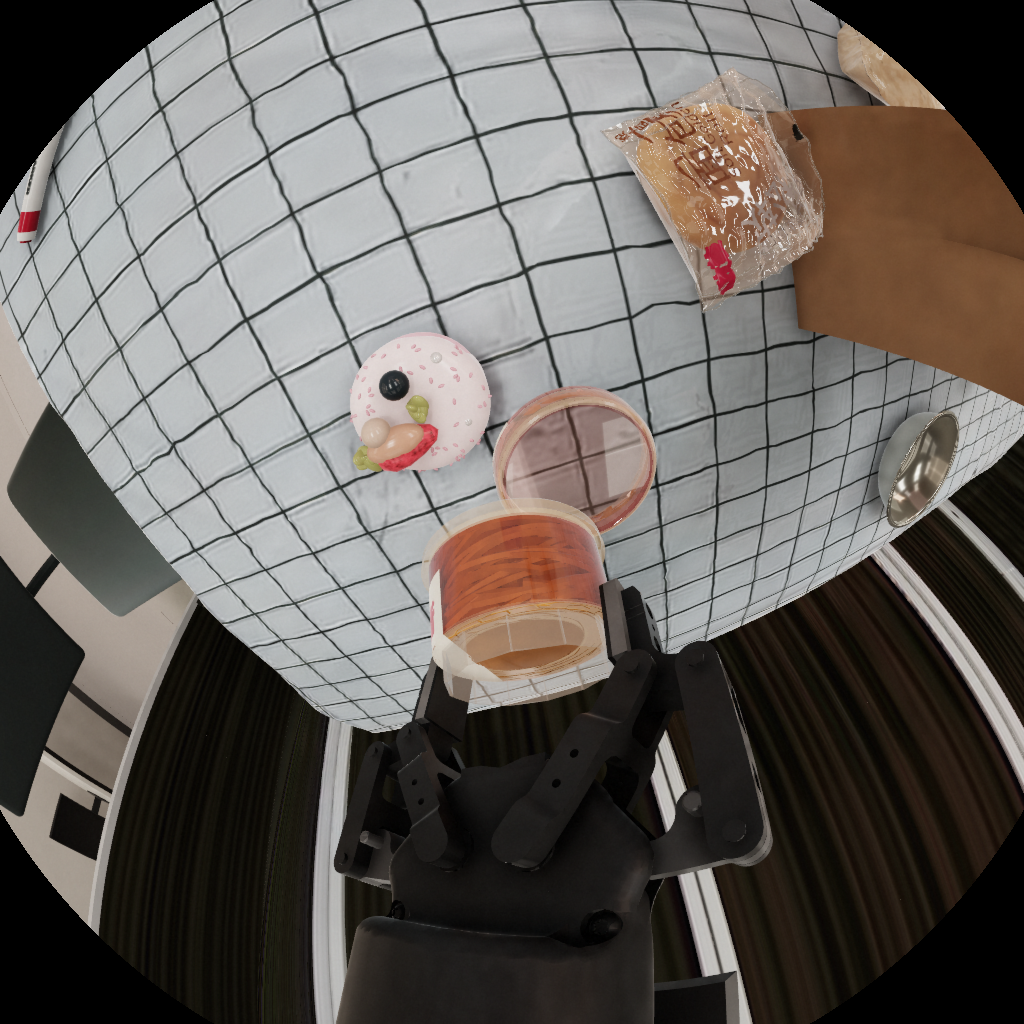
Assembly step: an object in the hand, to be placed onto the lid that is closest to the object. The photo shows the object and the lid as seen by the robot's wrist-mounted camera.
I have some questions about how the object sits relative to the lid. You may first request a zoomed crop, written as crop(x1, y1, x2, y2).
crop(380, 290, 830, 740)
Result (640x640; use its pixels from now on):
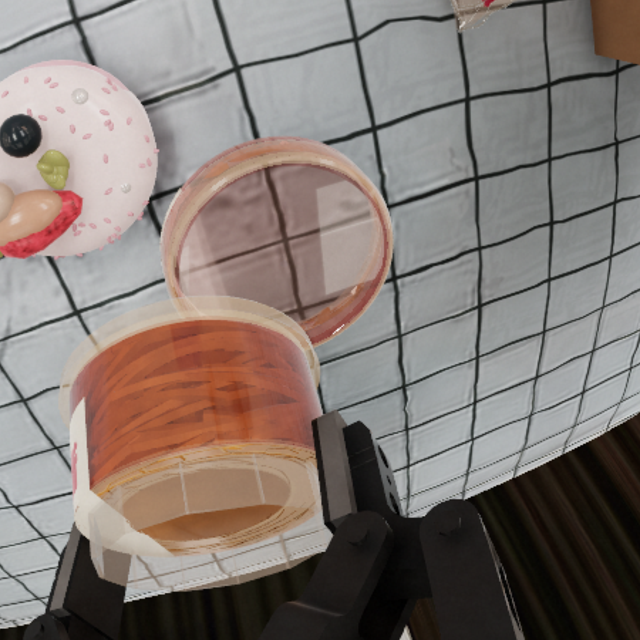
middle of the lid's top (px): [285, 266]
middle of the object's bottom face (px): [188, 383]
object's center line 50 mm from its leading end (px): [212, 526]
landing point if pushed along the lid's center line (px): [184, 362]
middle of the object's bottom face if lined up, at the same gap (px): [295, 285]

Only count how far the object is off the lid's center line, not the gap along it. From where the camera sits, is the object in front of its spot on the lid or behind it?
behind

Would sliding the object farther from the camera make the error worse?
Yes

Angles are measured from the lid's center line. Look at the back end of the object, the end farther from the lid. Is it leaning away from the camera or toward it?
Away

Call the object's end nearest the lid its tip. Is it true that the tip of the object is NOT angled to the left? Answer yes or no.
yes
